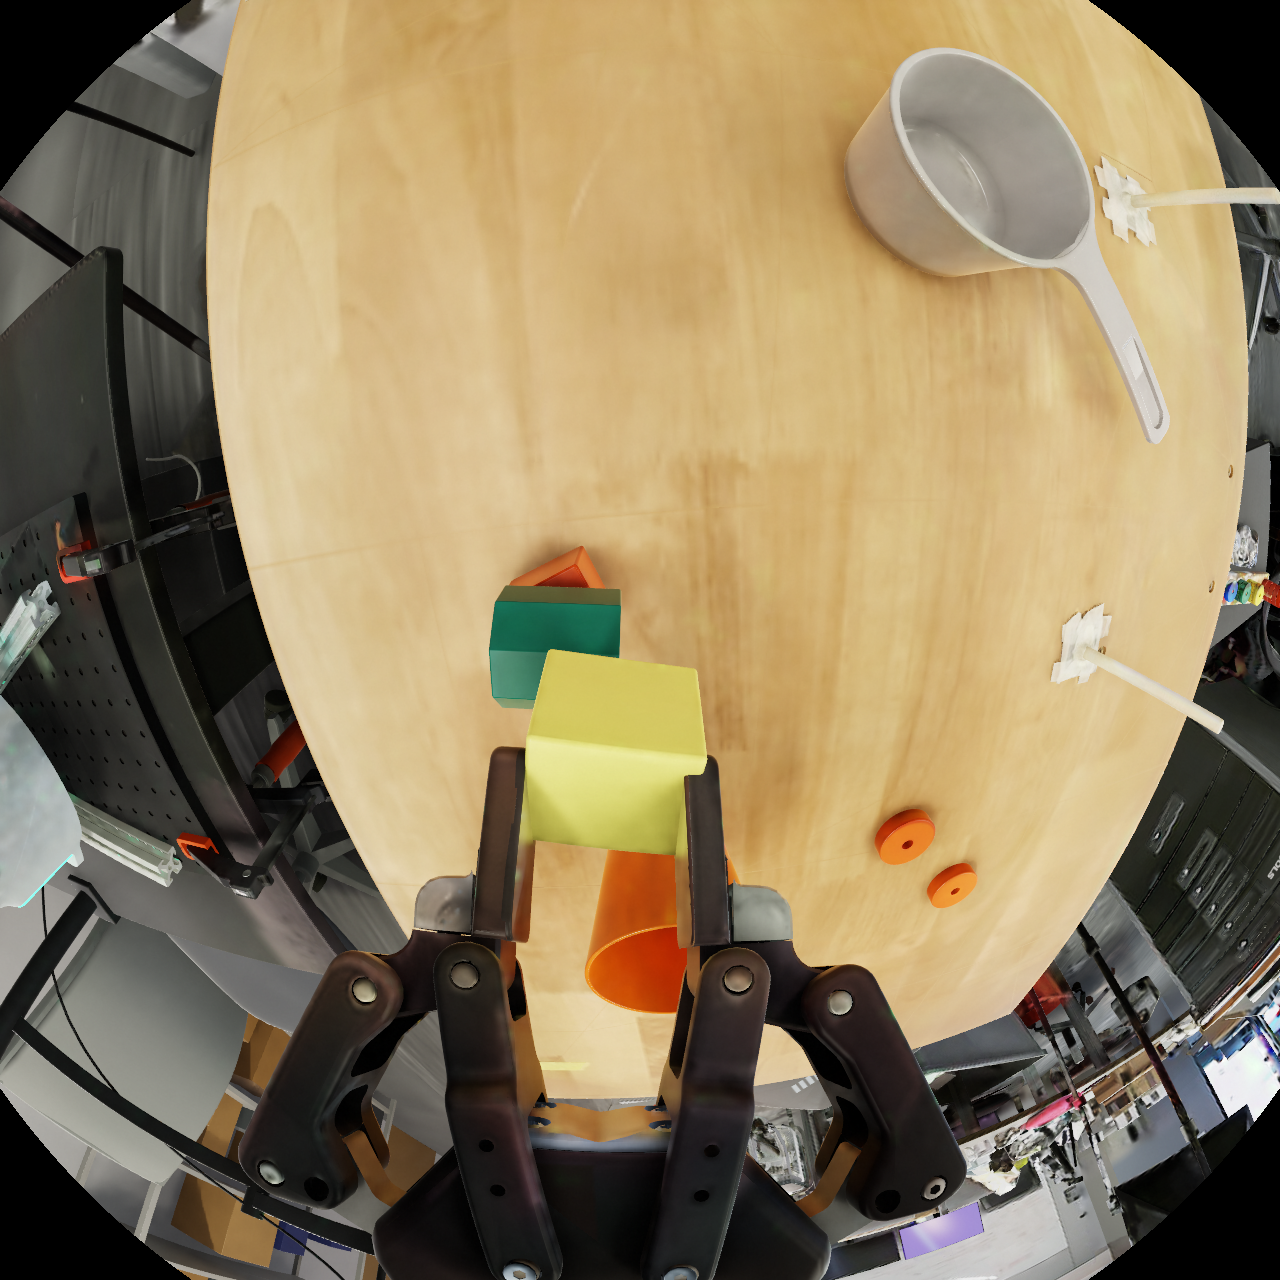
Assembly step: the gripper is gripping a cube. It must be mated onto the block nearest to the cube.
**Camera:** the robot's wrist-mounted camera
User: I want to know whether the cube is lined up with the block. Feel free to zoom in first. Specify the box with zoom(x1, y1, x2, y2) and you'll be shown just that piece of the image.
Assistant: zoom(450, 490, 950, 990)
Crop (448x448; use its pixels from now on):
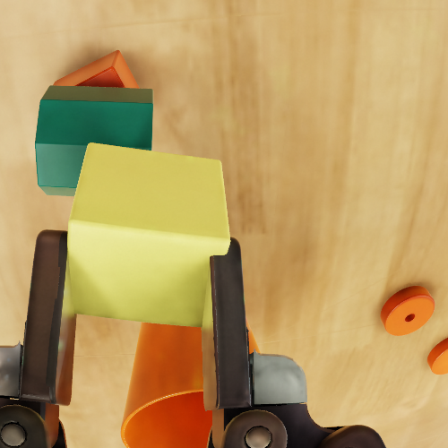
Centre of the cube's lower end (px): [147, 199]
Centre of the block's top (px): [92, 168]
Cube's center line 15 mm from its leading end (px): [145, 233]
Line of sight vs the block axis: 28.8°
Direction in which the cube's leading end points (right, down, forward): [-0.02, -0.43, 0.90]
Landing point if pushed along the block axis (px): [148, 152]
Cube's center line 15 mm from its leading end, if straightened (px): [146, 231]
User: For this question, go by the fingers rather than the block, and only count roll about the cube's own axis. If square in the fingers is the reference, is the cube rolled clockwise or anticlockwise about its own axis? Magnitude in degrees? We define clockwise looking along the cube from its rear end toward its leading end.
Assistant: 6.6° clockwise
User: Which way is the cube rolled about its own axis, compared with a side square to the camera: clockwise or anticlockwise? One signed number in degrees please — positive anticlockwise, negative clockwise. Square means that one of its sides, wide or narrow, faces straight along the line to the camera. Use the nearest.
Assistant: -5.7
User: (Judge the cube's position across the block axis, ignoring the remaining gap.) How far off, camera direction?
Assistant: 8 mm too close to the camera.
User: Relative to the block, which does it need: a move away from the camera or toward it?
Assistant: away
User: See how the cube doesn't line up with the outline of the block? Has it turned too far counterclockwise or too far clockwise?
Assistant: clockwise
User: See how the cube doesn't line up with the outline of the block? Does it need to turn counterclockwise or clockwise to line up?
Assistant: counterclockwise
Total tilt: 1.9°
